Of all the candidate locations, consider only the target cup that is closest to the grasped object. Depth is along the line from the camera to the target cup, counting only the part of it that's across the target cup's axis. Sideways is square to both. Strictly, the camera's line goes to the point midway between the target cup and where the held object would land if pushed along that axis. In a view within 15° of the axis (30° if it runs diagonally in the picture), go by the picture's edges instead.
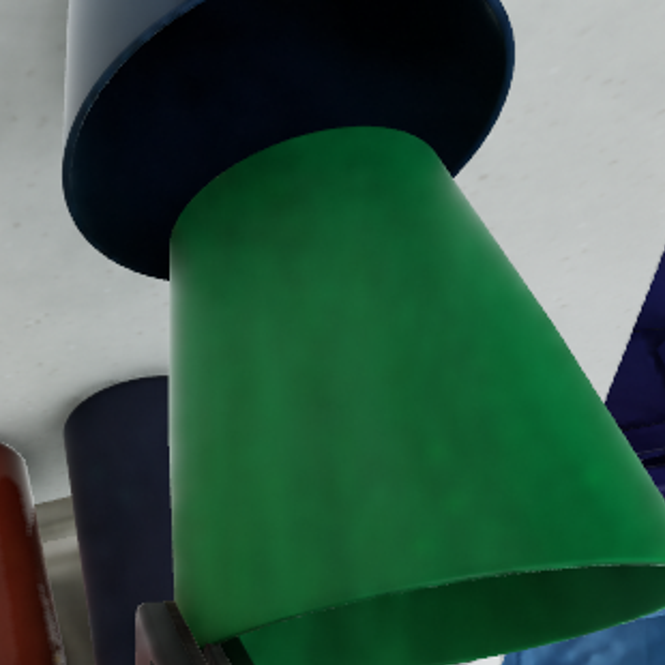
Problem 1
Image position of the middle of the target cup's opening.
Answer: (277, 148)
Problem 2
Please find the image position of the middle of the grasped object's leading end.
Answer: (299, 218)
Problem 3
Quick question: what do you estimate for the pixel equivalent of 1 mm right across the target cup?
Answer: 5.9
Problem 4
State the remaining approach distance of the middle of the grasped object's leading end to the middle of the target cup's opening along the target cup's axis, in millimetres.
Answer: 4.5 mm
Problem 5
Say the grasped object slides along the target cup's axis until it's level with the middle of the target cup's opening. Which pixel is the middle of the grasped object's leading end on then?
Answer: (294, 201)
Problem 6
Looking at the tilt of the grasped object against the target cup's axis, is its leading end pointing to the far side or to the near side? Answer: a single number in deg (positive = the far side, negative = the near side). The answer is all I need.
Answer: -5.0
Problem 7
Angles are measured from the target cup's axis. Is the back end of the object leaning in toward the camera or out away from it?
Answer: away
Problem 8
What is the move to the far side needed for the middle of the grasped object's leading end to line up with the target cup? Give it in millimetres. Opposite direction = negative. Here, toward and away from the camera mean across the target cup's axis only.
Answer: -16.2
